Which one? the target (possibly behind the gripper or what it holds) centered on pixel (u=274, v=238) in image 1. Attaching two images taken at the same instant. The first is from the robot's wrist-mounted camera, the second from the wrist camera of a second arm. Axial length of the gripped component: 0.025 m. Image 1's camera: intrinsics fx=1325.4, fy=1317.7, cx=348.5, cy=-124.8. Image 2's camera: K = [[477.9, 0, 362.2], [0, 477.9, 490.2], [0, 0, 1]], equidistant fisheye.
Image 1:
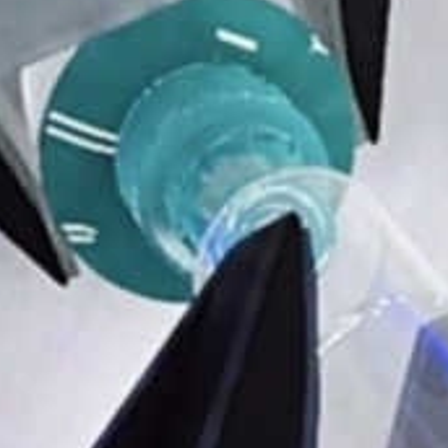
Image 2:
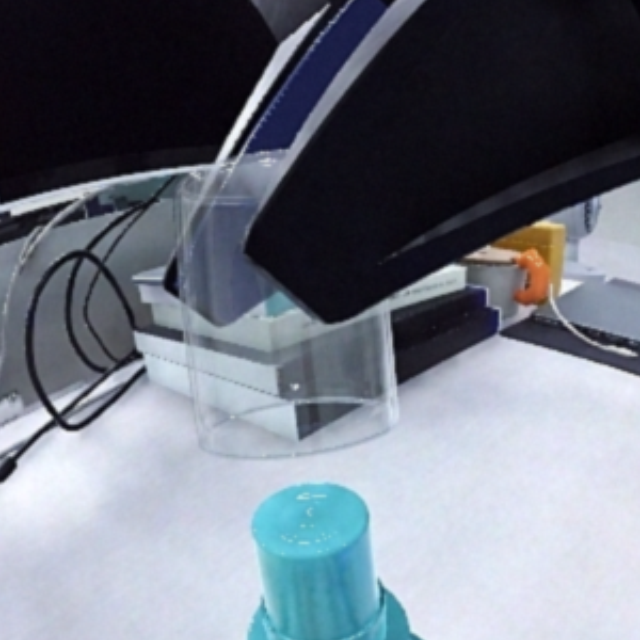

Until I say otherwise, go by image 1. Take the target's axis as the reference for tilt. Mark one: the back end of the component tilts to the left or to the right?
right
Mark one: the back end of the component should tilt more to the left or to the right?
left
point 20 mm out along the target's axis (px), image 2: (290, 355)
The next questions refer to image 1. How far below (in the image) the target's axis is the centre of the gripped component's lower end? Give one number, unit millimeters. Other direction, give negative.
-1
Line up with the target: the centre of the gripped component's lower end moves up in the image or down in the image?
down
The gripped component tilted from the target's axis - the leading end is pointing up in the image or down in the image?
up
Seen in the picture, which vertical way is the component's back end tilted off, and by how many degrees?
Down, 10°
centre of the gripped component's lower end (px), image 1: (292, 261)
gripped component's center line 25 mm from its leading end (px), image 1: (391, 399)
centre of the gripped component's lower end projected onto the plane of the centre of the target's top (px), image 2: (310, 523)
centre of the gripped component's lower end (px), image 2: (298, 425)
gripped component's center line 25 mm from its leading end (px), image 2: (273, 179)
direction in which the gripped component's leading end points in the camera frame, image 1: [-0.37, -0.20, 0.91]
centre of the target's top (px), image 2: (309, 514)
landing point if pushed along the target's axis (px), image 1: (266, 226)
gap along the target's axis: 13 mm
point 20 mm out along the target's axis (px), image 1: (317, 297)
